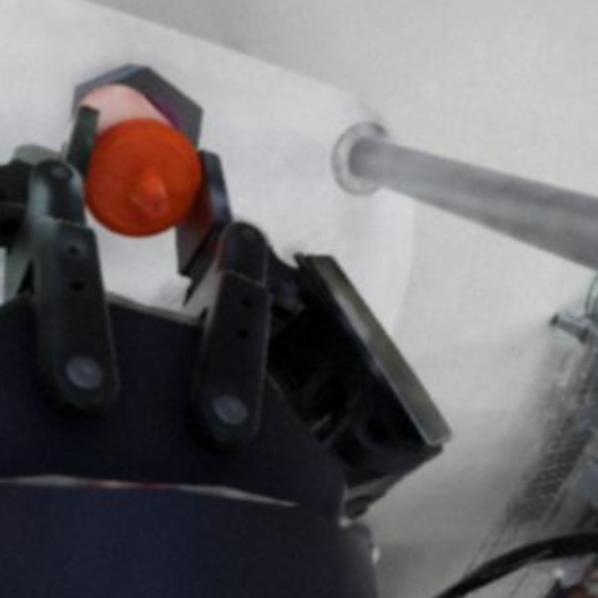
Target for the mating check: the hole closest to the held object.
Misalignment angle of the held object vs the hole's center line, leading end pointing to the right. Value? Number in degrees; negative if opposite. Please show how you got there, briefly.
Leading end at (113,125)
50 mm back along its center line: (127,152)
If it were straight, that would be at (130,143)
The difference has a component of 3.2 px to the left
At about 2.93 px/mm, that's 3.2 / 2.93 = 1.1 mm
Its tail end leans asin(1.1 / 50) = 1° that way, so its leading end points to the right
Answer: 1
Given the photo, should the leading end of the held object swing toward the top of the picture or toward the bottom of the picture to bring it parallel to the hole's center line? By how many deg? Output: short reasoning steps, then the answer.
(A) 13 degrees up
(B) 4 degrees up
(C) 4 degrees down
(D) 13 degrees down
Leading end at (113,125)
50 mm back along its center line: (127,152)
If it were straight, that would be at (130,143)
The difference has a component of 8.9 px toward the bottom of the picture
At about 2.91 px/mm, that's 8.9 / 2.91 = 3.1 mm
Its tail end leans asin(3.1 / 50) = 4° that way, so its leading end points toward the top of the picture
Answer: C
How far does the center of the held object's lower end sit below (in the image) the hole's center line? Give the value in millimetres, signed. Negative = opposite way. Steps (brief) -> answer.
Leading end at (113,125), hole at (139,137)
Gap along the axis ≈ 4.4 mm
Pushed straight in, it lands at (112,124)
Its miss has a component of 14.2 px toward the top of the picture
Scale that way ≈ 2.31 px/mm
Offset = 14.2 / 2.31 = 6.1 mm
Answer: -6.1
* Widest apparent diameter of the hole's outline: 85 px
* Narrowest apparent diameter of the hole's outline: 82 px
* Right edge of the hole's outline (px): (180,136)
